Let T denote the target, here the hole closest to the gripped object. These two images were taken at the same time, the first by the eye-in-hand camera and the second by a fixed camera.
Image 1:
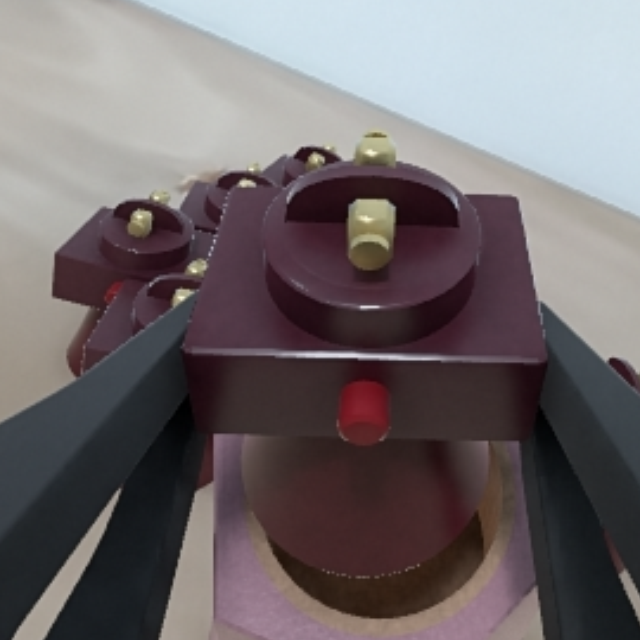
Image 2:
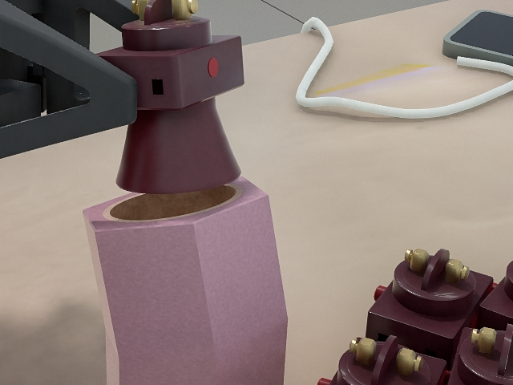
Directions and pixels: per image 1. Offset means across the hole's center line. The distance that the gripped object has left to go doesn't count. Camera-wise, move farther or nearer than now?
Nearer
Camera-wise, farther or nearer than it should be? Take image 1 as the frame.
Farther
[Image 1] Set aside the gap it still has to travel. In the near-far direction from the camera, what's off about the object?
It's too far from the camera.
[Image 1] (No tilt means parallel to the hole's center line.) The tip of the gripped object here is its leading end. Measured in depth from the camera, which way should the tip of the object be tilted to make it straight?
Away from the camera
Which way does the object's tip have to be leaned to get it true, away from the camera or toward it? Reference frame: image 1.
Away
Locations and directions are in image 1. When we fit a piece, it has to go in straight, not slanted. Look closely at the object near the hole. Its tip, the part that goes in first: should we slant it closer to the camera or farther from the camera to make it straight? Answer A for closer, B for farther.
B
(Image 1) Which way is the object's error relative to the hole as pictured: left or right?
Left
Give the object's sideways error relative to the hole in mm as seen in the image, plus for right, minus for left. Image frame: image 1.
-3.2 mm
